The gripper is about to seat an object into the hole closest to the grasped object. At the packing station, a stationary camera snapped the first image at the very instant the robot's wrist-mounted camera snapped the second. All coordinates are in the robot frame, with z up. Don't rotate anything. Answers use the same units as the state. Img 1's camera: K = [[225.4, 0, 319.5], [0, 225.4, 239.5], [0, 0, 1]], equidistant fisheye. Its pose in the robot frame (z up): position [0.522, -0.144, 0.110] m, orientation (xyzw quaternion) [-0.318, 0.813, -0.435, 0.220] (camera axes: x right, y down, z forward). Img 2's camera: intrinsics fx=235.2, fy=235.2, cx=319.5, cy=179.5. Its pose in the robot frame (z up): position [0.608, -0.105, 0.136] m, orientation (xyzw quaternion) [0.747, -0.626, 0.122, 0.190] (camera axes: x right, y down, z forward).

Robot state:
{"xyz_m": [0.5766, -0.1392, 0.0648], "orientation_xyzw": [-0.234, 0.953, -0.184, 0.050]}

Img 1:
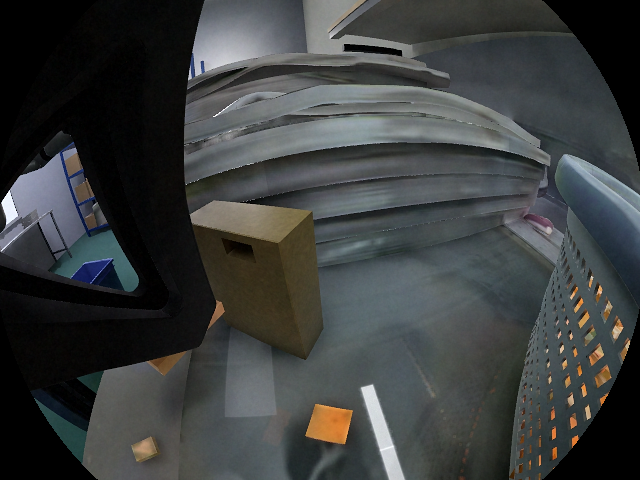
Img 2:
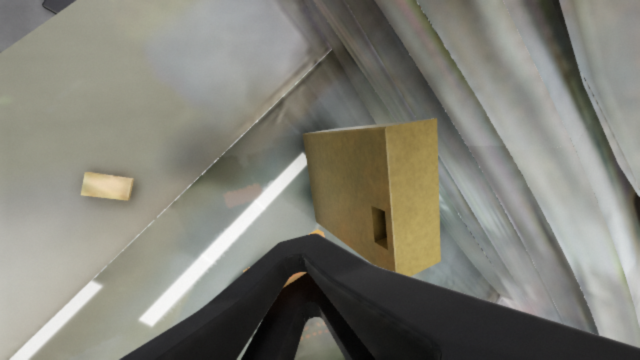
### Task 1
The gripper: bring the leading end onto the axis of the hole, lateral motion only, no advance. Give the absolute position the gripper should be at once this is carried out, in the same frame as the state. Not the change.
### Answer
[0.5788, -0.1384, 0.0713]
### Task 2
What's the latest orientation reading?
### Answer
[-0.234, 0.953, -0.184, 0.050]
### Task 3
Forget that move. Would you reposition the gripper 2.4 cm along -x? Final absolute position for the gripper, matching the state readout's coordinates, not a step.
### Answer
[0.5526, -0.1392, 0.0648]
